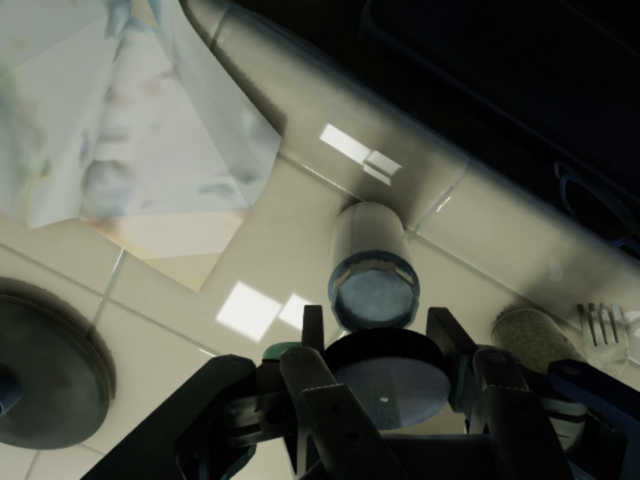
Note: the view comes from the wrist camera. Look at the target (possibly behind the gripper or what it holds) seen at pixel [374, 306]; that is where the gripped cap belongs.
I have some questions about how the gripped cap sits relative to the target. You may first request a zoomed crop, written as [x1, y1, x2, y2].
[250, 200, 530, 480]
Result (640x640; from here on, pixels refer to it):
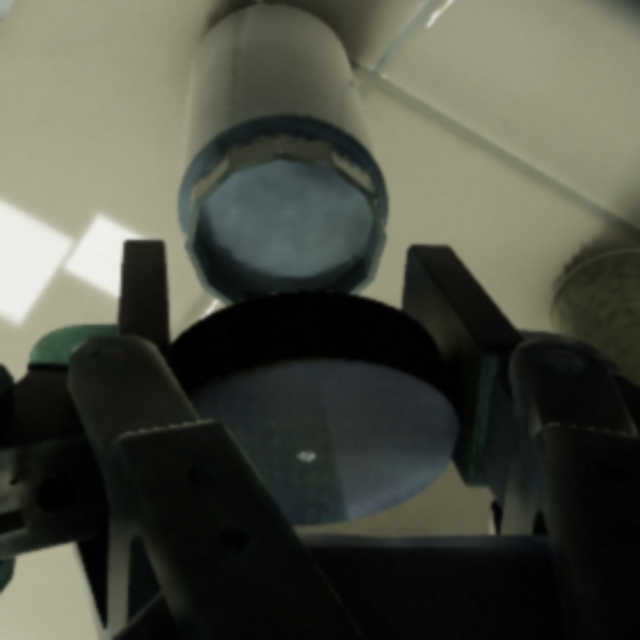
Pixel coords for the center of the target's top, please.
(285, 242)
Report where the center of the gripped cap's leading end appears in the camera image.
(297, 381)
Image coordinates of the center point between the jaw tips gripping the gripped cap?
(281, 294)
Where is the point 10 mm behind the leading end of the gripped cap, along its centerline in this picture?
(305, 439)
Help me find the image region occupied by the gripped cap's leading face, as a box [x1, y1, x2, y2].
[155, 288, 442, 458]
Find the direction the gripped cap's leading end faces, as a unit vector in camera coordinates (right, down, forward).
[0.00, -0.63, 0.78]
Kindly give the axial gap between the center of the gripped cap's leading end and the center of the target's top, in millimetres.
38.5
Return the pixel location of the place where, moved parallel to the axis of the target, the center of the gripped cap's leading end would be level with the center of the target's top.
(284, 246)
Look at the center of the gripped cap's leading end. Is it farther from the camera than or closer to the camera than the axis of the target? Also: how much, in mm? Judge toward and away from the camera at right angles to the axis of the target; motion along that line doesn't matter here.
0.8 mm farther
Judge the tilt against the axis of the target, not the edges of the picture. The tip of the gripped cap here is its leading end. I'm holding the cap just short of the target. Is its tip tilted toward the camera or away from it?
Toward the camera.
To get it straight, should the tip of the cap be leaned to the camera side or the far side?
Lean it 15.6° to the far side.
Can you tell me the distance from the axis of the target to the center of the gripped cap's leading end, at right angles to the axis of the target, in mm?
0.8
